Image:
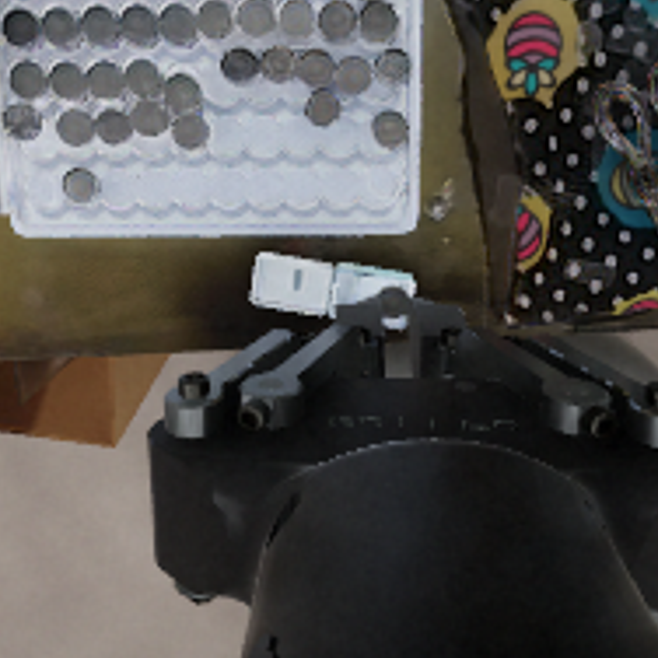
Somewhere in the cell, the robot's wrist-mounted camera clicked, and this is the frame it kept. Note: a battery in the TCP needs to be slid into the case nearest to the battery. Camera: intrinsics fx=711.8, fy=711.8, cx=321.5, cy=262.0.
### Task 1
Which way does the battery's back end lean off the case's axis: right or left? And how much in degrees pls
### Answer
Can't tell exactly from this view: probably between 30 deg left and 48 deg right. A closer look or another angle would help.
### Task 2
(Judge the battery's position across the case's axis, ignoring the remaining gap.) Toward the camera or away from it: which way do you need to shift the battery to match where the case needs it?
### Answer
Away
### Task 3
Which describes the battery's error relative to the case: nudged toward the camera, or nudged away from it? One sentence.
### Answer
It's nudged toward the camera.
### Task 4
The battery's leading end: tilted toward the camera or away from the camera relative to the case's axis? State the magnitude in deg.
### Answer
Hard to tell from this view: probably between 71 deg toward and 6 deg away. A closer look or another angle would help.
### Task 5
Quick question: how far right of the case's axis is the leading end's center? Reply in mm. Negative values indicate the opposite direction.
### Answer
7
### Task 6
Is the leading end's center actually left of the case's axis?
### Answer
no
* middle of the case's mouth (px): (371, 299)
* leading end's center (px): (392, 299)
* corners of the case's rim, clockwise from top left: (340, 272), (411, 284), (402, 326), (332, 314)
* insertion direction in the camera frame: [0.04, -0.26, 0.96]
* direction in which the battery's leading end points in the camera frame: [0.05, -0.39, 0.92]
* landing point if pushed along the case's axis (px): (390, 288)
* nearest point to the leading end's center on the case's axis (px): (372, 310)
